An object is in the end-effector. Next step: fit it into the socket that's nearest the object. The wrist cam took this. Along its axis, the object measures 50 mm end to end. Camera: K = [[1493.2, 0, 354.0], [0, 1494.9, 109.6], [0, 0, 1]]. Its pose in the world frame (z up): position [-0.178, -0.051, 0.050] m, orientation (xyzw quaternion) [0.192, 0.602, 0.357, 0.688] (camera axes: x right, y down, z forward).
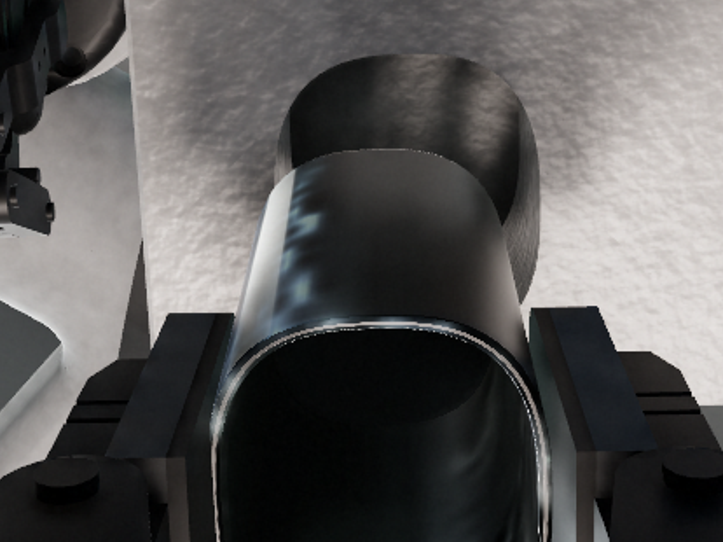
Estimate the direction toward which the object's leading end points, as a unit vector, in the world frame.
[1.00, -0.02, -0.02]

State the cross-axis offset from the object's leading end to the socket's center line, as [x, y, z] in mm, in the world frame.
[0.0, -4.5, -9.5]

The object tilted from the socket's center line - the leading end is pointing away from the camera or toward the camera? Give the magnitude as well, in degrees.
1° toward

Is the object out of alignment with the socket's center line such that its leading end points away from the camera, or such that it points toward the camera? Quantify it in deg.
1° toward

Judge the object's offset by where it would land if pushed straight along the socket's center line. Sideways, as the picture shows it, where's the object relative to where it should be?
Too far left

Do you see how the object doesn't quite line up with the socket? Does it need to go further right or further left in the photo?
It needs to go further right.

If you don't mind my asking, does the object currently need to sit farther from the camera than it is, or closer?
closer

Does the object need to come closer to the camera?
Yes.

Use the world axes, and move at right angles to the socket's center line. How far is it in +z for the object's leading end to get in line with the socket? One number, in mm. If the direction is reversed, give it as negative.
-9.5

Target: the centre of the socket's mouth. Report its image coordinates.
[407, 207]

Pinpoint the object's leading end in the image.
[380, 289]

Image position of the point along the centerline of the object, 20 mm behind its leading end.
[380, 361]

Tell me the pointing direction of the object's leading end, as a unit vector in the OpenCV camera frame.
[0.02, -0.28, 0.96]

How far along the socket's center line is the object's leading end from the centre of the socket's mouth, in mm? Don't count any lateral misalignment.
2.2 mm

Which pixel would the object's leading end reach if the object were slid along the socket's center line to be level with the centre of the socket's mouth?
[380, 282]
